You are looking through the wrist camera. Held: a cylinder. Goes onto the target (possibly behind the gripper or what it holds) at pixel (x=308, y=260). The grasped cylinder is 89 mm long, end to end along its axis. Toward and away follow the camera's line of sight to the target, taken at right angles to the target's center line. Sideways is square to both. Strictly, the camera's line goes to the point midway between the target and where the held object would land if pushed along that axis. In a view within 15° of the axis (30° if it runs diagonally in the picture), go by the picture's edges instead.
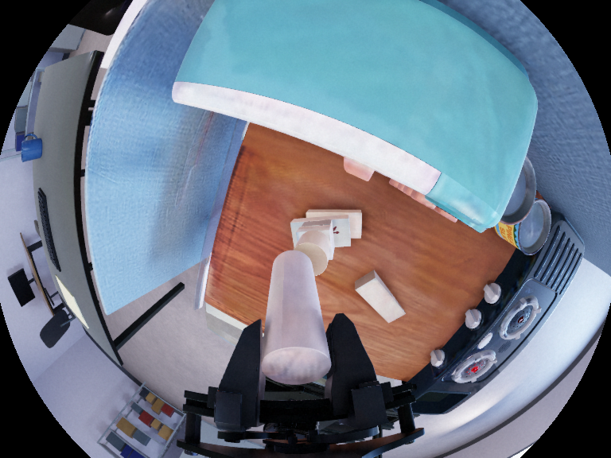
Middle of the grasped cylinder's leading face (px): x=292, y=267
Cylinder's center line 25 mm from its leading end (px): x=293, y=286
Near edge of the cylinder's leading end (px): x=299, y=250
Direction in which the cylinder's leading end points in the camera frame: [-0.07, -0.33, 0.94]
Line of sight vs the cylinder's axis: 30°
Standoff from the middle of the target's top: 9.0 mm
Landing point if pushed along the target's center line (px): x=295, y=262
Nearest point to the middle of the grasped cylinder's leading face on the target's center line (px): x=306, y=266
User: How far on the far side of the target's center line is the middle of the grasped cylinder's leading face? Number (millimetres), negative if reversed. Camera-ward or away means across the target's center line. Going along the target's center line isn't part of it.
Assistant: +6.4
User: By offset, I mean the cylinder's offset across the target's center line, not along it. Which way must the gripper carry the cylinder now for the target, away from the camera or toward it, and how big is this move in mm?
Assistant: Toward the camera, 6.4 mm.
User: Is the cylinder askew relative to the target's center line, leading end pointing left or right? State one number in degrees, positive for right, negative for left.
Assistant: -14
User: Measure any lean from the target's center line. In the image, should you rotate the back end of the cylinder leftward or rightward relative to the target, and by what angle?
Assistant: Leftward, 14°
